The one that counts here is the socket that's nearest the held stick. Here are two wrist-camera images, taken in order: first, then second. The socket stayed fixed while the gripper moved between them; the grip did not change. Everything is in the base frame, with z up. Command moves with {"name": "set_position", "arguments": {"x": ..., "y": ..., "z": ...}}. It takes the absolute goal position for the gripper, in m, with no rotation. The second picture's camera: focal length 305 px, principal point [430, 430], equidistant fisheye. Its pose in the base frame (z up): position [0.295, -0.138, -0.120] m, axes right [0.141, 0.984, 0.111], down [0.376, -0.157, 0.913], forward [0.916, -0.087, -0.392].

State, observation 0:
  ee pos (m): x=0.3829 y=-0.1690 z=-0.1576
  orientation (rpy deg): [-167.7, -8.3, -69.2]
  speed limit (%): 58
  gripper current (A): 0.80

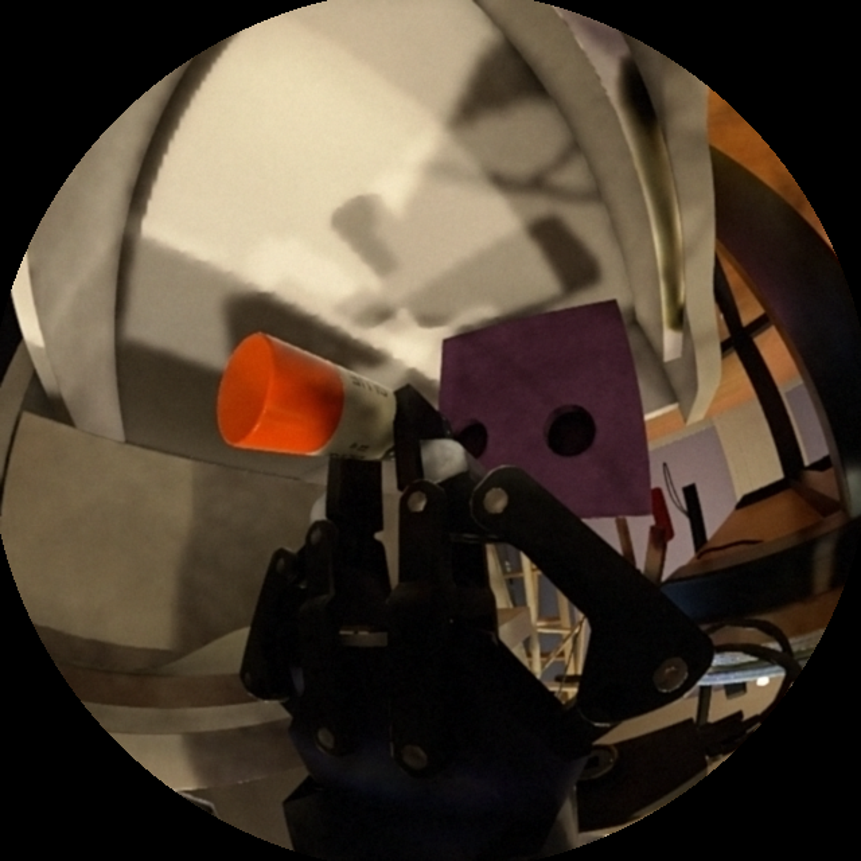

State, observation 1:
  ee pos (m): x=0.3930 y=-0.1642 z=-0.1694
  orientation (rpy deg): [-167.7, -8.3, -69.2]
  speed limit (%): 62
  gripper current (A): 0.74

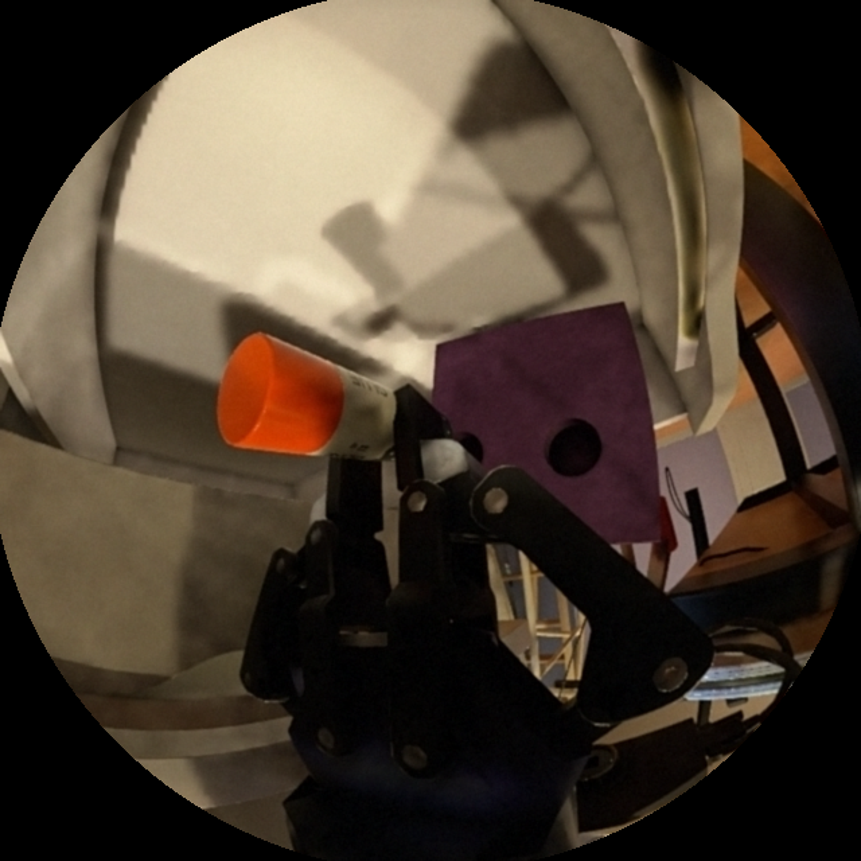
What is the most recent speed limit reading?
62%

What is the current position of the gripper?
x=0.3930 y=-0.1642 z=-0.1694

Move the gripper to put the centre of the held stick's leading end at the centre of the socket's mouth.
{"name": "set_position", "arguments": {"x": 0.4144, "y": -0.1512, "z": -0.1645}}

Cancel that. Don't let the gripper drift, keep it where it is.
{"name": "set_position", "arguments": {"x": 0.3930, "y": -0.1642, "z": -0.1694}}
